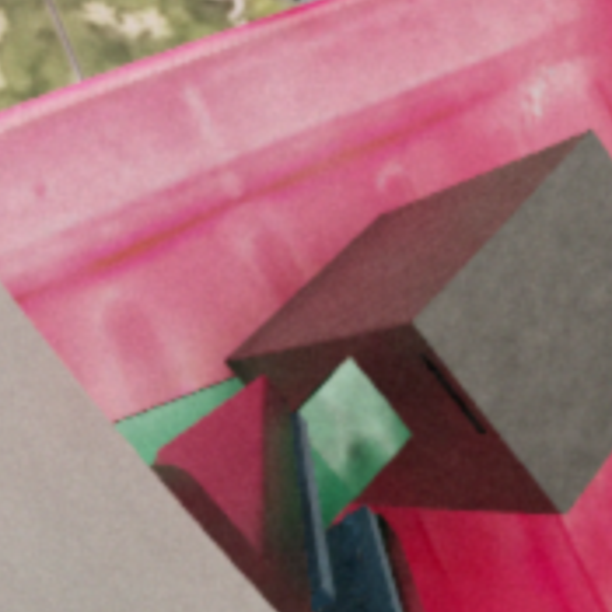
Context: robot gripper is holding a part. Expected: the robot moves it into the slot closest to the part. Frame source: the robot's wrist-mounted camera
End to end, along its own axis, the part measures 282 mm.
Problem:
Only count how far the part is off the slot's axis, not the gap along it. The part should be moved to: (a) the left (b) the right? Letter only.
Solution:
b
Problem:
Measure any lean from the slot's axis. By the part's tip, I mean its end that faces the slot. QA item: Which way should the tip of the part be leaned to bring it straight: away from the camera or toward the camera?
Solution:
The tip should be leaned 4° toward the camera.
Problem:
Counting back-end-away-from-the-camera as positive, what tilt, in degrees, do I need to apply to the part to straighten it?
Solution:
4 degrees
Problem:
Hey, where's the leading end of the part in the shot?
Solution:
[379, 396]
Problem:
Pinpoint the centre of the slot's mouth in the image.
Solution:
[453, 394]
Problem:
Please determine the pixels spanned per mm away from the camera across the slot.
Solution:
3.0
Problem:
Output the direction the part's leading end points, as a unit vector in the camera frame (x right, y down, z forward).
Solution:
[0.59, -0.54, 0.60]
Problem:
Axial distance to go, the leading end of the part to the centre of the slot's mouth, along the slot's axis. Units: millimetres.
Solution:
7.4 mm
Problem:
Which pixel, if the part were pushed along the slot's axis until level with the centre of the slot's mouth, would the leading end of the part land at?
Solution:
[410, 364]
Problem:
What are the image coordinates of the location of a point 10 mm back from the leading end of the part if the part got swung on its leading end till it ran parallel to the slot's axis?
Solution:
[336, 442]
